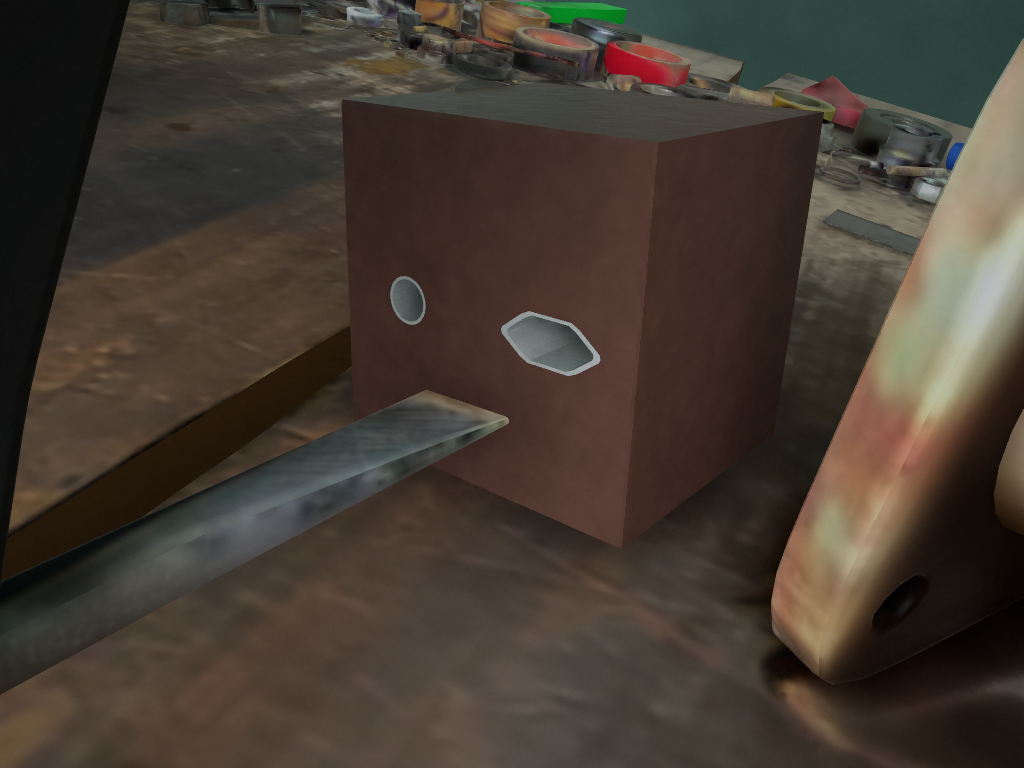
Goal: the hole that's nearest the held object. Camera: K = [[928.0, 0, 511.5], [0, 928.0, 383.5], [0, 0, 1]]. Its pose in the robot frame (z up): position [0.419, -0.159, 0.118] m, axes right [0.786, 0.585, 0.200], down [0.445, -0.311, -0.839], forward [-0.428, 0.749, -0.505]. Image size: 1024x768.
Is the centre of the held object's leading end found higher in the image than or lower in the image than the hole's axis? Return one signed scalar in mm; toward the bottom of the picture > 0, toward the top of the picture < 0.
3.9

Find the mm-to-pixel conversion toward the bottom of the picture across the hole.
5.8

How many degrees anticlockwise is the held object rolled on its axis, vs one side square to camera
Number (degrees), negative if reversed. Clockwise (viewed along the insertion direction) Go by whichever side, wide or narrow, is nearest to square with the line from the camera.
-35

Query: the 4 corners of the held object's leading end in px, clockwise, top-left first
(424, 388), (509, 416), (509, 425), (424, 396)

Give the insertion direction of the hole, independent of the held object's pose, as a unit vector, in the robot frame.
[0.06, 1.00, 0.00]

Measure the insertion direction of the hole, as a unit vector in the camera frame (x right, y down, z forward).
[0.63, -0.28, 0.72]

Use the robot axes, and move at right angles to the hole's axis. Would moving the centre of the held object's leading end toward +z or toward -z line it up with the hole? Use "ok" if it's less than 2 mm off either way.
ok

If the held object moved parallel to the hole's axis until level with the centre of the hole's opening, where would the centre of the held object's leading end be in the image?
(571, 358)

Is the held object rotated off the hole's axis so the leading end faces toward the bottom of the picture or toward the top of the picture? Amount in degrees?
1 degree up

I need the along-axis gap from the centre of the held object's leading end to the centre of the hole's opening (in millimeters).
26.9

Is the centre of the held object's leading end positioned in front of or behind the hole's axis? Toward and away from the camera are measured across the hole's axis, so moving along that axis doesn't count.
In front

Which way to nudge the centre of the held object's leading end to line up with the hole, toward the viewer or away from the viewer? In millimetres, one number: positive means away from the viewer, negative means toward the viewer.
3.4

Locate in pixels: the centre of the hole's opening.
(548, 343)

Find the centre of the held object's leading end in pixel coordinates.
(465, 406)

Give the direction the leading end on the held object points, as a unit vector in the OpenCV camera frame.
[0.62, -0.31, 0.72]
